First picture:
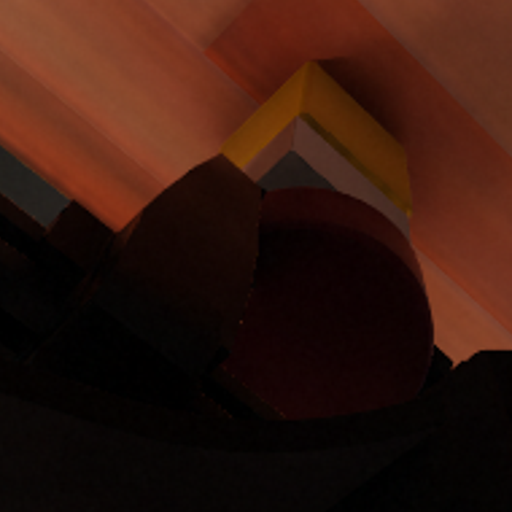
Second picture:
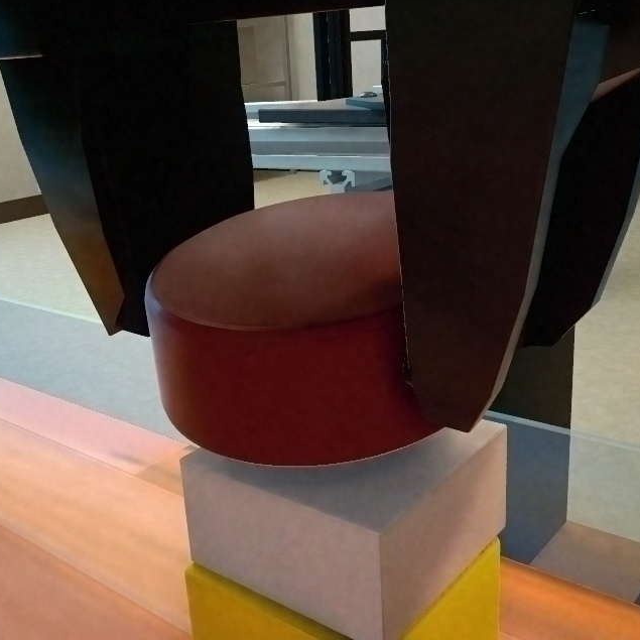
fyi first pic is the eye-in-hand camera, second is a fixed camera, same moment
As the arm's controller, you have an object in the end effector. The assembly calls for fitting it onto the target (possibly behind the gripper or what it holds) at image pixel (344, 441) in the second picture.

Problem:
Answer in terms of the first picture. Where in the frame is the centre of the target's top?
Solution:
(294, 257)
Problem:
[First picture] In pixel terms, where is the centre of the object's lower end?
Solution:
(300, 301)
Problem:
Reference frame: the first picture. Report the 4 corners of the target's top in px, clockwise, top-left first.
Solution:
(175, 256), (291, 146), (415, 258), (297, 352)
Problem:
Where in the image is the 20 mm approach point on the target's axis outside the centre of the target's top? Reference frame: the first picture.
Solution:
(286, 327)
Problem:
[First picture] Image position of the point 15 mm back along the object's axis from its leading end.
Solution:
(305, 347)
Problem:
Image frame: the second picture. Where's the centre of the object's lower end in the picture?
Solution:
(325, 369)
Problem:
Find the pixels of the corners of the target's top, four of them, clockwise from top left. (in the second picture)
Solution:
(175, 458), (321, 378), (510, 424), (379, 535)
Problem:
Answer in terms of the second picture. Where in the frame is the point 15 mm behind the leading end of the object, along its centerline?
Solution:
(308, 257)
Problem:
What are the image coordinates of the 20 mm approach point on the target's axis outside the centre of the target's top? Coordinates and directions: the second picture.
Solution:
(336, 283)
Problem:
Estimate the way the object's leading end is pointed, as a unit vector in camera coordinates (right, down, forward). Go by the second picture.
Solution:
[0.17, 0.88, 0.44]
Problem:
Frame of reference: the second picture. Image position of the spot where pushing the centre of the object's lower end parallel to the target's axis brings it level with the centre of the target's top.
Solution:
(329, 430)
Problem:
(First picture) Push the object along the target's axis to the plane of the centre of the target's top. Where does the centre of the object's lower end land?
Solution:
(303, 273)
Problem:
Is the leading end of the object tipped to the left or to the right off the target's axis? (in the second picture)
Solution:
Right
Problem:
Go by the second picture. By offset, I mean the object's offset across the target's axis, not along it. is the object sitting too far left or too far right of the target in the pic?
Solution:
too far left
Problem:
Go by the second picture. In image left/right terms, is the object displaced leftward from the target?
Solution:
Yes
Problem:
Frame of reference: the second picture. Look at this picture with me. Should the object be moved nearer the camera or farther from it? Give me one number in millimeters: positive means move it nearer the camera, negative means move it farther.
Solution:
+3.1 mm
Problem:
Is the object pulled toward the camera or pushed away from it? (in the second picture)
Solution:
pushed
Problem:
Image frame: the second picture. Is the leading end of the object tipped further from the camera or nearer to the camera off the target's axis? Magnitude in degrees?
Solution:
Further, 9°
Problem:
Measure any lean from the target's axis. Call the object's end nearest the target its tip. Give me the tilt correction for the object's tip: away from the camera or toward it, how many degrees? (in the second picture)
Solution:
Toward the camera, 9°
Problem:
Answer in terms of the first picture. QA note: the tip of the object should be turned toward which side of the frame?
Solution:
Right
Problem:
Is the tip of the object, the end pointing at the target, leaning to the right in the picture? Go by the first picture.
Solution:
No
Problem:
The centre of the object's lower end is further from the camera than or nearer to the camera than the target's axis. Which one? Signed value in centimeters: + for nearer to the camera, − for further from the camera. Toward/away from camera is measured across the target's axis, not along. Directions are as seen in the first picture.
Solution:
-0.32
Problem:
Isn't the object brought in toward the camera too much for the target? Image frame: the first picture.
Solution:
No
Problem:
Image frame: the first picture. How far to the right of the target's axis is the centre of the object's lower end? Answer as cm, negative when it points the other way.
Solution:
0.18
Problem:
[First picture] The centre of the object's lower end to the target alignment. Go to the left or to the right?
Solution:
Left
